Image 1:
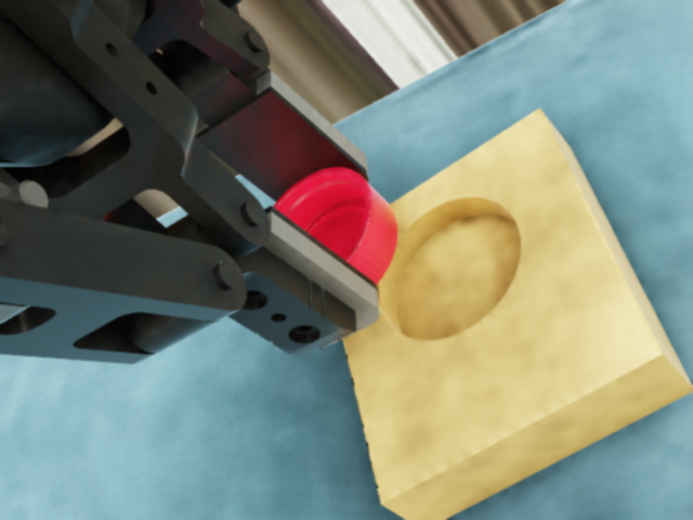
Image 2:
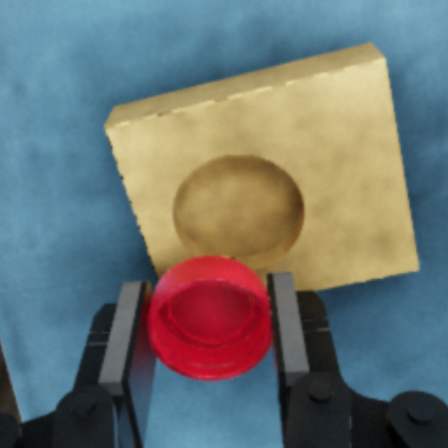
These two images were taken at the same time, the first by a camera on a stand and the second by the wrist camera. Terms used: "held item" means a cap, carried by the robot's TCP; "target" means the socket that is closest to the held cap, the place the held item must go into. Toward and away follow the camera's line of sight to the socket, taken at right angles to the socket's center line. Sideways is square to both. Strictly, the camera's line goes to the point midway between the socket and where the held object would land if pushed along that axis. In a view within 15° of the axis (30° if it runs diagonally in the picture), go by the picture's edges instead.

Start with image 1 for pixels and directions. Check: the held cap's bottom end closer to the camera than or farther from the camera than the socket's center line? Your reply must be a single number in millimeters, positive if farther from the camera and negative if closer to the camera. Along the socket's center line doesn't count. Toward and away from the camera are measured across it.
19.9
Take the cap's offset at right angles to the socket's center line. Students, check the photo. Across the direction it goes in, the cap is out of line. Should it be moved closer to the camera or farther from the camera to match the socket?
Closer
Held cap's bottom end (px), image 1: (342, 255)
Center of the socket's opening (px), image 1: (447, 266)
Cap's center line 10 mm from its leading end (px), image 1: (315, 234)
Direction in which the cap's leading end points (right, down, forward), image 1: [0.58, 0.47, 0.66]
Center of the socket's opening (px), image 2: (238, 215)
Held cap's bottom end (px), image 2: (210, 302)
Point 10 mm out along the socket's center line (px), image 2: (238, 234)
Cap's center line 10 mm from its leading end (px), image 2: (210, 326)
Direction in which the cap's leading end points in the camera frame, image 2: [0.01, -0.40, 0.91]
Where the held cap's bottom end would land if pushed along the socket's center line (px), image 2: (211, 286)
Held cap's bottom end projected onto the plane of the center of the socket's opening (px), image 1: (360, 271)
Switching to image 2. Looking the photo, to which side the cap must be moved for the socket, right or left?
Right
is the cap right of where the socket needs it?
no
